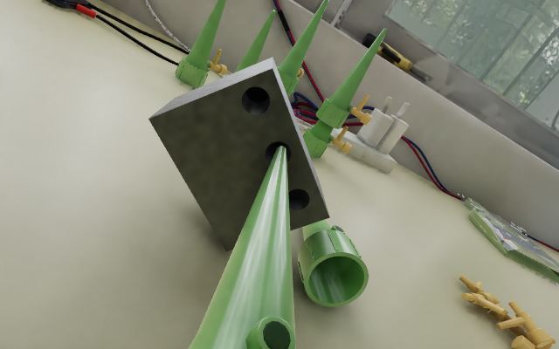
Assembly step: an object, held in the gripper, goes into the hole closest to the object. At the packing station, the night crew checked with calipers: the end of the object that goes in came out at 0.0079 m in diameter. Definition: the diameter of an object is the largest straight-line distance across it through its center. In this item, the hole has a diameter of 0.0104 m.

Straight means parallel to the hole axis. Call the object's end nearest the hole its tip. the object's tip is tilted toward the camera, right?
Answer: yes
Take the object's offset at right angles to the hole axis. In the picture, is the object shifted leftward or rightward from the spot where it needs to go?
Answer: It's shifted rightward.
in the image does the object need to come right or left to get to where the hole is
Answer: left
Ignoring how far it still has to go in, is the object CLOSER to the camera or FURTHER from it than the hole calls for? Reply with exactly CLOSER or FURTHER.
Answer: CLOSER
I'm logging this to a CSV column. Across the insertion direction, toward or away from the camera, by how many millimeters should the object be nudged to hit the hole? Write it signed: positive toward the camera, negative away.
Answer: -2.9
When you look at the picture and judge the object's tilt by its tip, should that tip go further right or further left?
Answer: The tip should go further left.
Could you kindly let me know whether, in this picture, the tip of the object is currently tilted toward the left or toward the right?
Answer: The tip is tilted toward the right.
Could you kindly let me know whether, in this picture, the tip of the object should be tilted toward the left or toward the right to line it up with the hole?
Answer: The tip should be tilted toward the left.
